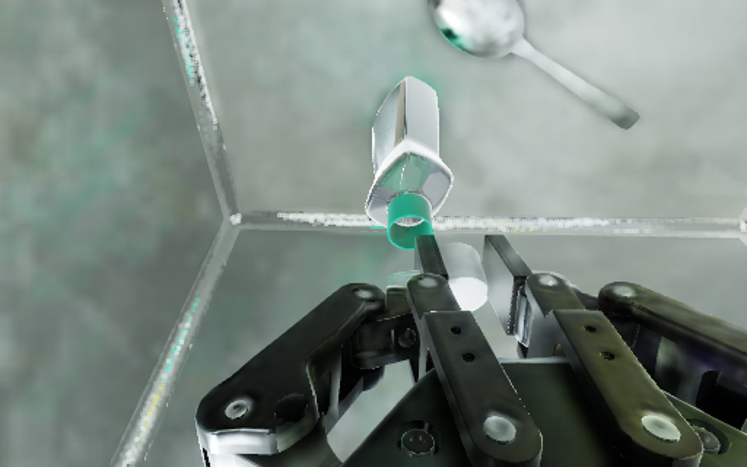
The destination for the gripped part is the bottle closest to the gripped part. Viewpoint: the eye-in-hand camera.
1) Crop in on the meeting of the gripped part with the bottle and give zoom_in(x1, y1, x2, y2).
zoom_in(350, 140, 520, 310)
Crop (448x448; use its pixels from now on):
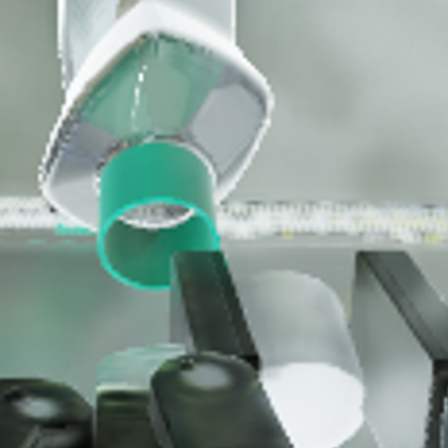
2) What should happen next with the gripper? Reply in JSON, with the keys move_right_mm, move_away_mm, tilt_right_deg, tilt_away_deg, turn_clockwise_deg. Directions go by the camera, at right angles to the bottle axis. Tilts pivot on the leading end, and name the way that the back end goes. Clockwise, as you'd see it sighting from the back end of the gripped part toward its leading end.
{"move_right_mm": -15.7, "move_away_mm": -3.2, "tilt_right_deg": -4, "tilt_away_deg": -3, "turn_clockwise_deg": 0}
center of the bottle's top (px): (158, 245)
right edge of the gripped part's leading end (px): (342, 313)
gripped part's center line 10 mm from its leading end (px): (279, 373)
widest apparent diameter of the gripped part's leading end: 153 px
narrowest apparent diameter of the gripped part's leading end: 101 px
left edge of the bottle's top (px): (97, 252)
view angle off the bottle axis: 41°
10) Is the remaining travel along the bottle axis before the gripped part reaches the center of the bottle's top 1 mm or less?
no
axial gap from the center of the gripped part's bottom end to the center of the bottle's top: 17.6 mm
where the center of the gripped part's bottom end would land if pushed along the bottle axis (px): (254, 250)
